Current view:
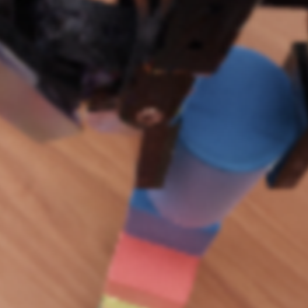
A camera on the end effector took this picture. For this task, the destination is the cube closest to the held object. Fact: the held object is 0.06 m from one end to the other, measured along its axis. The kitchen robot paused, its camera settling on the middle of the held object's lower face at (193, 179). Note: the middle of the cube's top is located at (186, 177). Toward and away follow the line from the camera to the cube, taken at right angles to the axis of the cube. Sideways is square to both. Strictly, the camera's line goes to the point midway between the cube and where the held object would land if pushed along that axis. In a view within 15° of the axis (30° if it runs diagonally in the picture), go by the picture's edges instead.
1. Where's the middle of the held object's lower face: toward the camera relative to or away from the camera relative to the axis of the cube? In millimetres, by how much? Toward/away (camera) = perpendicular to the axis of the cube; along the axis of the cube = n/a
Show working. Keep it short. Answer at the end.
Leading end at (193, 179), cube at (186, 177)
Gap along the axis ≈ 7.8 mm
Pushed straight on, it lands at (189, 188)
Its miss has a component of 9.3 px toward the camera
Scale that way ≈ 2.89 px/mm
Offset = 9.3 / 2.89 = 3.2 mm
Answer: Toward, 3.2 mm
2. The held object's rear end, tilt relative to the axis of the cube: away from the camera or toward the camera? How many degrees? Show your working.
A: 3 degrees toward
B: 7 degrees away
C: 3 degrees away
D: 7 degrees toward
Leading end at (193, 179)
50 mm back along its center line: (226, 123)
If it were straight, that would be at (227, 99)
The difference has a component of 21.7 px toward the camera
At about 3.63 px/mm, that's 21.7 / 3.63 = 6.0 mm
Its rear end leans asin(6.0 / 50) = 7° that way, so its leading end points away from the camera
Answer: D
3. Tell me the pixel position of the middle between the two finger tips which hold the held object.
(212, 154)
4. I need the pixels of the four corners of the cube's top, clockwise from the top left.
(154, 124), (241, 152), (219, 234), (127, 204)
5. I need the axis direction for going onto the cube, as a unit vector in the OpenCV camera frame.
[0.01, 0.22, 0.98]
